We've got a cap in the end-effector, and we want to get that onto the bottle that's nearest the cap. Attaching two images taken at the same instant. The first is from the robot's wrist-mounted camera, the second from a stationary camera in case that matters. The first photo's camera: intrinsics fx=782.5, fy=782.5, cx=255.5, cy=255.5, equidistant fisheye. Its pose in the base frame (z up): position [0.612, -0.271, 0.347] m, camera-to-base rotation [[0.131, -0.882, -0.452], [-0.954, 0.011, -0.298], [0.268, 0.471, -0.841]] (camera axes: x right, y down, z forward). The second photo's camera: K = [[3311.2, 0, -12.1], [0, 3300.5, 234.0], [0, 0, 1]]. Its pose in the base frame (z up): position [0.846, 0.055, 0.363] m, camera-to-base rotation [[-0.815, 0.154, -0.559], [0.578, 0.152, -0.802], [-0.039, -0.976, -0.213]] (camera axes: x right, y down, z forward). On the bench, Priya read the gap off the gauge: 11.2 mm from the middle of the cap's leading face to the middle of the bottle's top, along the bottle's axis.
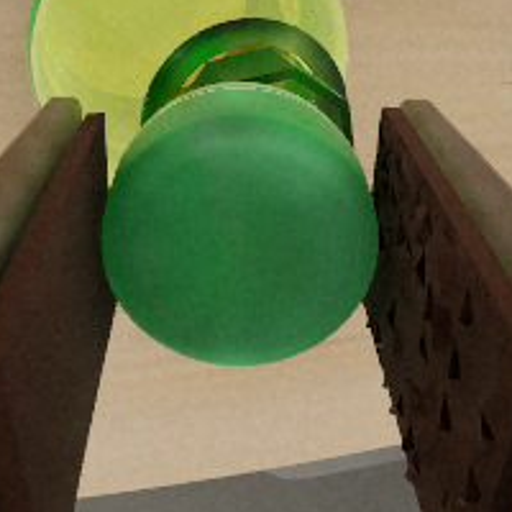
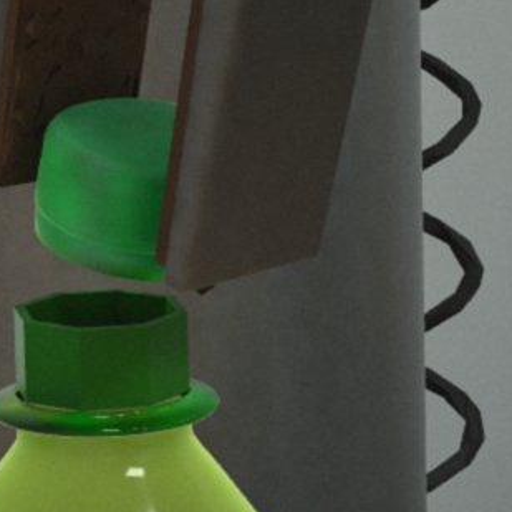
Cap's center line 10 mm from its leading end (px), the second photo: [148, 170]

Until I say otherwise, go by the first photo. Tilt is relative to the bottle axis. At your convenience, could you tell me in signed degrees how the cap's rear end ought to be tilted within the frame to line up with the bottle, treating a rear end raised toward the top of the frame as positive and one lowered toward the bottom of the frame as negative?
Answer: -1.8°

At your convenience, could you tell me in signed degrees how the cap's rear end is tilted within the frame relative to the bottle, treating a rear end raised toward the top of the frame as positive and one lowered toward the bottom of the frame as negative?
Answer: +1.8°
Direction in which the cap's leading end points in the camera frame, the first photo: [-0.02, -0.46, 0.89]
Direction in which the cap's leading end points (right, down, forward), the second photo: [-0.11, 0.91, 0.40]
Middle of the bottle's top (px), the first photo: [274, 155]

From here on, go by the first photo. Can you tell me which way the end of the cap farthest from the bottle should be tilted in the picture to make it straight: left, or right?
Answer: Right

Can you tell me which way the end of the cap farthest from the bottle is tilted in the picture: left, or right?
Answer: Left
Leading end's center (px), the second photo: [139, 237]

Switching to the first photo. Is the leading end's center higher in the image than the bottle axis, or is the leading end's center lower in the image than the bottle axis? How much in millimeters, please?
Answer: 0.4 mm lower

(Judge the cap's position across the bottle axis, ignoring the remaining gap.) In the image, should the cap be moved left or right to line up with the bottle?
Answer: Right

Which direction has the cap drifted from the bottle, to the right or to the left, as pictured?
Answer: It has drifted to the left.
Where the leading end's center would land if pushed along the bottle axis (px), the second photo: [141, 316]
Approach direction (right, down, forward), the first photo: [-0.27, -0.47, 0.84]
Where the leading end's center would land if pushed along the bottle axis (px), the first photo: [218, 164]
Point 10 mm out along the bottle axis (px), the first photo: [297, 184]
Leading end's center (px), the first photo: [239, 199]
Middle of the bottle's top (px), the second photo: [100, 308]
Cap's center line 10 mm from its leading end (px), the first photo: [239, 235]
